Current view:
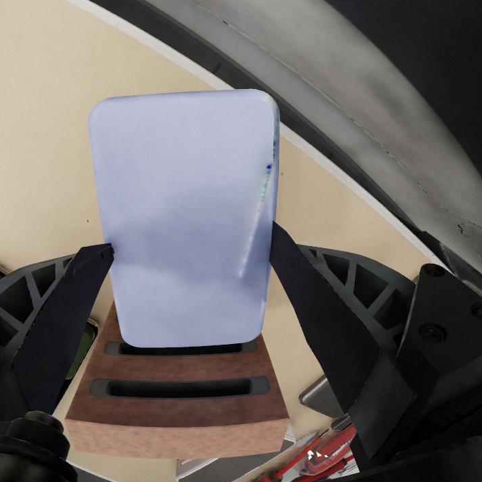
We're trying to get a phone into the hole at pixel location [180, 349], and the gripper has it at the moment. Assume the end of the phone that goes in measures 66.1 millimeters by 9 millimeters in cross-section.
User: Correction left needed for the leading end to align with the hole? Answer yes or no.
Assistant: Yes

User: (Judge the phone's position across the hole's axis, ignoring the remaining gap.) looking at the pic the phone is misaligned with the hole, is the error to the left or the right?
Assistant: to the right

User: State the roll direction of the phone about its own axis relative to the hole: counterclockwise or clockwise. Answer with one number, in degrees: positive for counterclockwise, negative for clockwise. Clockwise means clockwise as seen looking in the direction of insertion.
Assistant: +1

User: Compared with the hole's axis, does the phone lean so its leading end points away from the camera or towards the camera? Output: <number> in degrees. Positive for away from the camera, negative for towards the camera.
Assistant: +10

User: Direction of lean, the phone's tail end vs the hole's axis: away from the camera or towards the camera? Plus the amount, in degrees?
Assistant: 10° towards

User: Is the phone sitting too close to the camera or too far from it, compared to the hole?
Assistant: Too close

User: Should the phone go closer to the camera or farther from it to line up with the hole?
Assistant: Farther

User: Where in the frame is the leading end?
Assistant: [192, 342]

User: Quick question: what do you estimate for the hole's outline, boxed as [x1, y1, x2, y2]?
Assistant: [117, 340, 242, 355]

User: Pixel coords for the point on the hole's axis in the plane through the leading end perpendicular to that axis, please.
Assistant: [179, 327]

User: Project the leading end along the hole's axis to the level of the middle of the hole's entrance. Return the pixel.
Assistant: [192, 364]

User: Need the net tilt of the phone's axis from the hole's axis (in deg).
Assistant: 10
